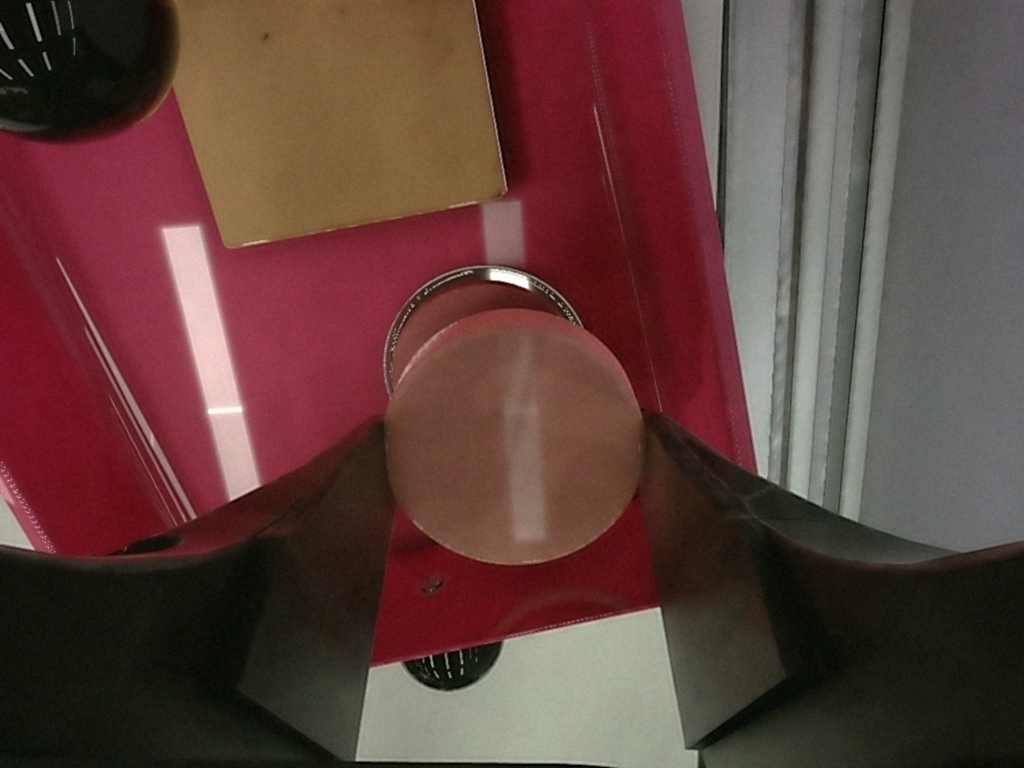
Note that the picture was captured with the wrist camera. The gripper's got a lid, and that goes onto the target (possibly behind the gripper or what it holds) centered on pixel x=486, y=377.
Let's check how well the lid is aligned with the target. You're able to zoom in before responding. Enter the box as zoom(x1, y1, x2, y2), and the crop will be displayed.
zoom(380, 170, 760, 550)
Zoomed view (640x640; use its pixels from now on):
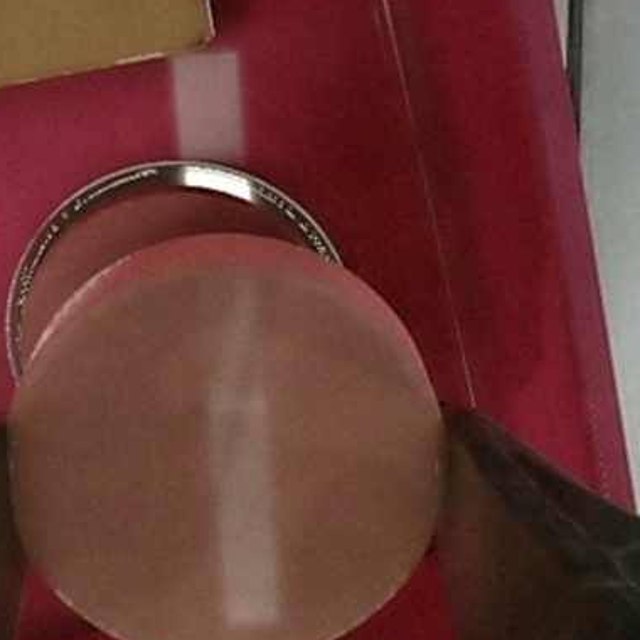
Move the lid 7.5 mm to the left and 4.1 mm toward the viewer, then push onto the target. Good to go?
Yes. It's already straight, so go ahead.
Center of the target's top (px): (179, 350)
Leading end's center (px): (225, 435)
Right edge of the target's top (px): (339, 362)
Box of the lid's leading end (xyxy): [18, 233, 433, 614]
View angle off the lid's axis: 24°
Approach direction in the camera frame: [0.01, -0.34, 0.94]
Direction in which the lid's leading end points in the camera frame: [0.02, -0.34, 0.94]
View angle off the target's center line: 19°
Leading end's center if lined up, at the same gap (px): (172, 403)
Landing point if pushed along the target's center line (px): (226, 379)
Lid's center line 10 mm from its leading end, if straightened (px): (225, 467)
